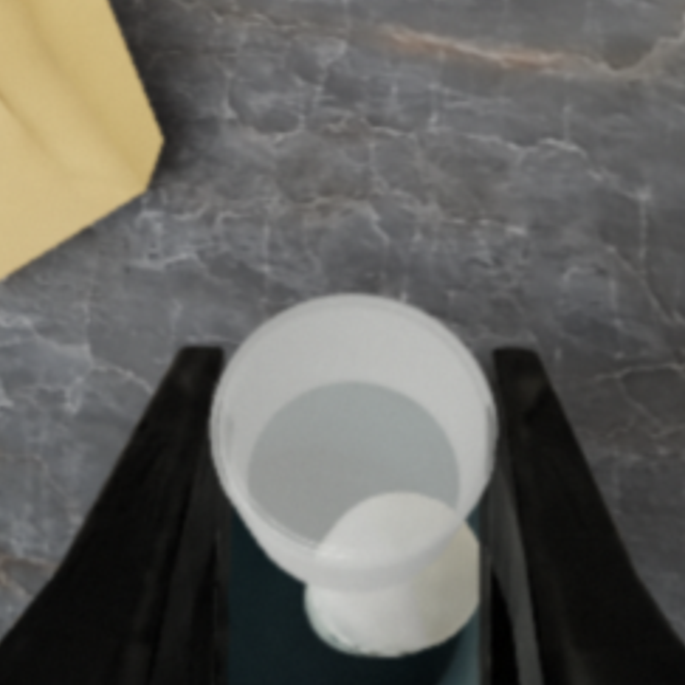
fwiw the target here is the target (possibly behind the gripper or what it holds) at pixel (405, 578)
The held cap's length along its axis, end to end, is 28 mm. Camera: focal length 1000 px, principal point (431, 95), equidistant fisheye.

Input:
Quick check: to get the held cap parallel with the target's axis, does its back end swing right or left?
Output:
Right
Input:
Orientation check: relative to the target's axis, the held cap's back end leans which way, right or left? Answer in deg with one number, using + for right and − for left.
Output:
-4
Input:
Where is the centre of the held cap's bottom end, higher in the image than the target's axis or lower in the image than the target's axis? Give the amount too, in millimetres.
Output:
Higher, 8.6 mm
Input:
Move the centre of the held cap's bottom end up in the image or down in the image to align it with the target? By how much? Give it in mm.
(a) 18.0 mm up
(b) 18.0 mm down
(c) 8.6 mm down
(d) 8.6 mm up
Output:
c
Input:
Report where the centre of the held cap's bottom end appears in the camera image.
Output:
(353, 482)
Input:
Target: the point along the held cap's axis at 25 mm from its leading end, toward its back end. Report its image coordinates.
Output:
(353, 430)
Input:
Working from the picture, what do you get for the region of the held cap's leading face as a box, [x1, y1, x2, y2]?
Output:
[240, 375, 466, 592]
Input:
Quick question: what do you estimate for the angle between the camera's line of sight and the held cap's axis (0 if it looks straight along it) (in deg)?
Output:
11 deg
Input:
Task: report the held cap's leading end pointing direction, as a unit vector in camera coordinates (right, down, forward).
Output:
[-0.07, 0.54, 0.84]
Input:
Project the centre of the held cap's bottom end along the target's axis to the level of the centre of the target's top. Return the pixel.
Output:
(340, 515)
